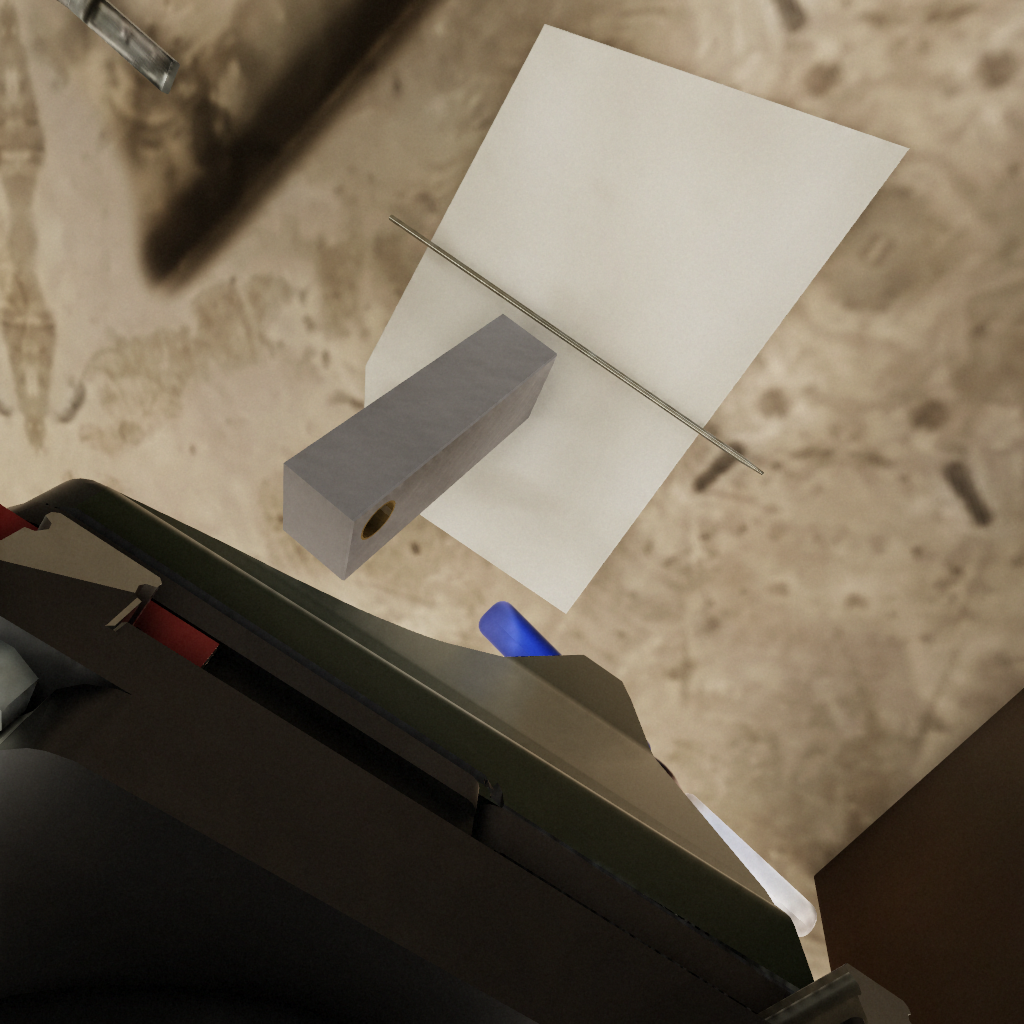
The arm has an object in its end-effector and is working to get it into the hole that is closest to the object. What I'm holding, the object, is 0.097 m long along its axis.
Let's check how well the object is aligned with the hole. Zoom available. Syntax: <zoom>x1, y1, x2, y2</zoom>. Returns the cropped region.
<zoom>310, 440, 580, 710</zoom>
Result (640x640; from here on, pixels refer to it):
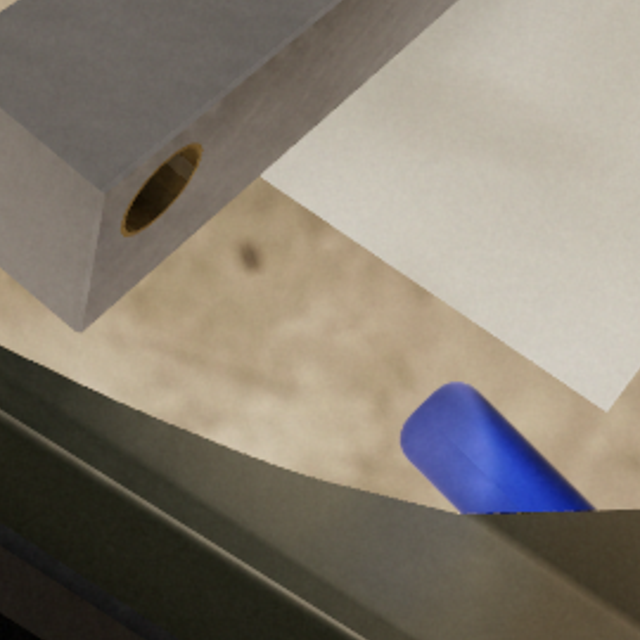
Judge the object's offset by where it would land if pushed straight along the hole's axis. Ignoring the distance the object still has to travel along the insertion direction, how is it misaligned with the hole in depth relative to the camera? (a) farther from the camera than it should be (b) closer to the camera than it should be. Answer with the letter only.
a
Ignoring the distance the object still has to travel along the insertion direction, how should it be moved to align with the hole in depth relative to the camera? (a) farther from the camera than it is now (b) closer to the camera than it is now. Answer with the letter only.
b
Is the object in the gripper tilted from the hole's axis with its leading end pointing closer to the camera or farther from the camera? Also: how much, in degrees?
0°
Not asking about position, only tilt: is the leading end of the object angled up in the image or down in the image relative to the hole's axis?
Up
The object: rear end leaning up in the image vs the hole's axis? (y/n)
No
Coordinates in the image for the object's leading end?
(420, 404)
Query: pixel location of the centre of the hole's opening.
(162, 190)
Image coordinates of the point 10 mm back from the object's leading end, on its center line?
(492, 472)
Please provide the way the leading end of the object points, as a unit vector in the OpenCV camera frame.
[-0.73, -0.67, 0.16]
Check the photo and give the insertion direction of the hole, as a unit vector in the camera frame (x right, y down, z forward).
[-0.77, -0.62, 0.15]
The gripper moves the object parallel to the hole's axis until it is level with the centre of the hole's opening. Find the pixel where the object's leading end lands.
(168, 194)
